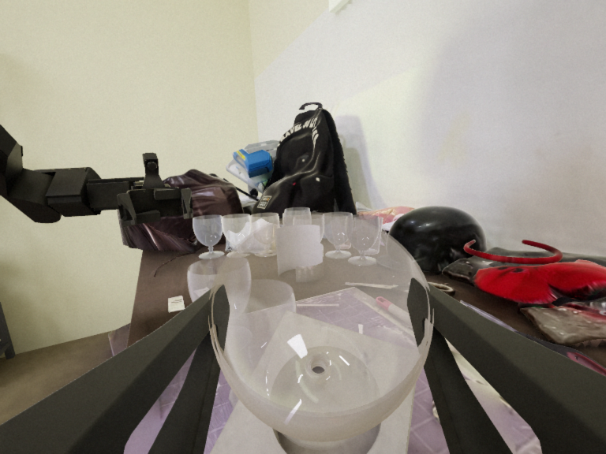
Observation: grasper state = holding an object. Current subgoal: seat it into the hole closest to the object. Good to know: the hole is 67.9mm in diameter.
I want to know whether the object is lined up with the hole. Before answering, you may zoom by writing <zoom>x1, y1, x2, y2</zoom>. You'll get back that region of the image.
<zoom>160, 154, 460, 454</zoom>
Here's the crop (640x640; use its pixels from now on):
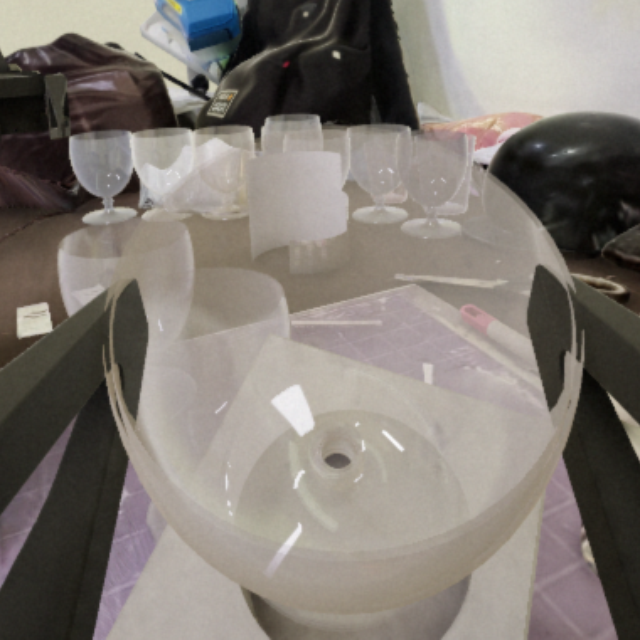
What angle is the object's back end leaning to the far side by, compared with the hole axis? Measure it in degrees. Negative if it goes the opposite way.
-8
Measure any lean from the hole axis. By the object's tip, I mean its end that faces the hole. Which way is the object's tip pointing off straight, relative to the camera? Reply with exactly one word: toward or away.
away
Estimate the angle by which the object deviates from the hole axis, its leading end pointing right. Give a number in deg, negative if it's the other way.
-3
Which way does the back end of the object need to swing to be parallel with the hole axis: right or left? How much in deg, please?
3° left
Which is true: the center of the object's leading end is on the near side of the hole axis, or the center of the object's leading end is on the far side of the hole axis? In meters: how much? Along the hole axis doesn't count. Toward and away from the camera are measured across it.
0.0071 m to the far side
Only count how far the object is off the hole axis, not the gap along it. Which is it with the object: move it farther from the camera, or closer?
Move it closer to the camera, 7.1 mm.
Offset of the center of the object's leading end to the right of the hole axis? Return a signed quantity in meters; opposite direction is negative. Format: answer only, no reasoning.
-0.0019
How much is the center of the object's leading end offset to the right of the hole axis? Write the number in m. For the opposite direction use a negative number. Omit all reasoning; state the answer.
-0.0019
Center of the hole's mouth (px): x=350, y=523
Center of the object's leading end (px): x=337, y=482
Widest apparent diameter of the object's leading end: 265 px
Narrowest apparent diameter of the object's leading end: 237 px
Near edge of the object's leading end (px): x=359, y=631
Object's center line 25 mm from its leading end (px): x=337, y=453
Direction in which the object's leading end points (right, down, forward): [0.04, 0.68, 0.73]
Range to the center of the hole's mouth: 20.2 cm
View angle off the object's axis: 15°
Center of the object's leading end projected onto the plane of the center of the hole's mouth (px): x=340, y=498
